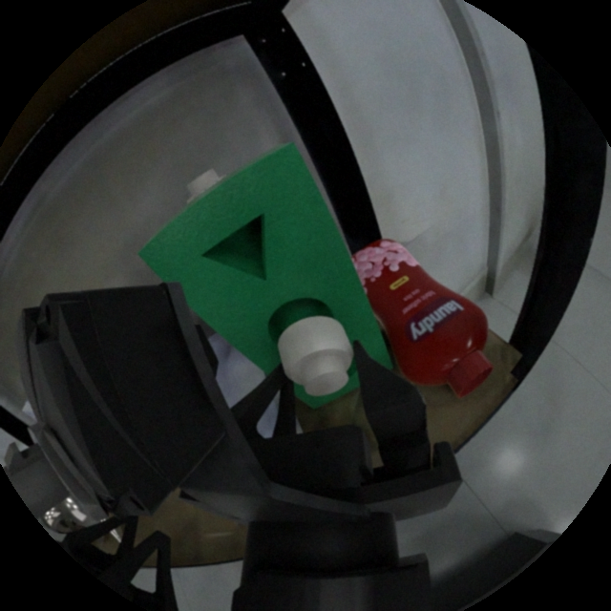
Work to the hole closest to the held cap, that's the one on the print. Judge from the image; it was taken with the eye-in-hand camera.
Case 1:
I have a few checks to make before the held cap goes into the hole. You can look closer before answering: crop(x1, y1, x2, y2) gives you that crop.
crop(260, 290, 410, 440)
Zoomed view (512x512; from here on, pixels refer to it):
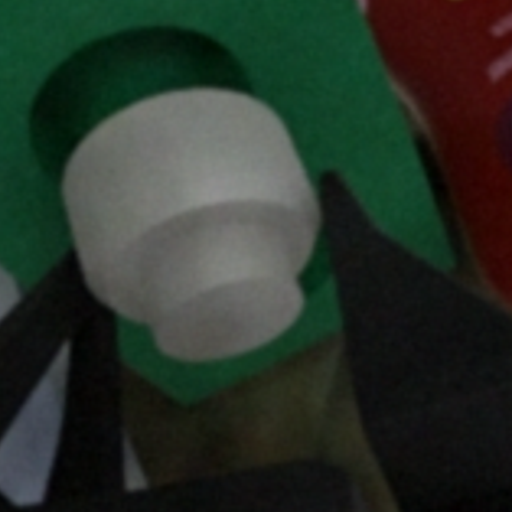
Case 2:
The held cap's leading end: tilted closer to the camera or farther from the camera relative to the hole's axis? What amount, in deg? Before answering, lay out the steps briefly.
If it were straight, the held cap would be seen about 49° from end-on
It's seen about 53° from end-on
Its rear end leans 53 - 49 = 4° farther from the camera, so its leading end points closer to the camera
Answer: Closer, 4°
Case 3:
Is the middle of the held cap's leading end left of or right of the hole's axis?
Right
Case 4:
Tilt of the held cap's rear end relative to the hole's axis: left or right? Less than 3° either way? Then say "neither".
neither
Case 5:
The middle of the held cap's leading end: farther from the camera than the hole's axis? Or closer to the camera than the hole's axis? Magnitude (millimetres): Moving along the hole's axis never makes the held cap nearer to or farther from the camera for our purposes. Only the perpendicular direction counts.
Farther, 5.0 mm
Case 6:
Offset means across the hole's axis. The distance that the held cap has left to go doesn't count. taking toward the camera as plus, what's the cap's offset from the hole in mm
-5.0 mm
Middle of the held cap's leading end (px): (179, 176)
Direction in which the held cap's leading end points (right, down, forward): [-0.24, -0.65, 0.72]
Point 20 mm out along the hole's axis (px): (170, 196)
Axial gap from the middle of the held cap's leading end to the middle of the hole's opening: 11.9 mm
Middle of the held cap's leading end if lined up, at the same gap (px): (159, 165)
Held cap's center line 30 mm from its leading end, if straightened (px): (226, 299)
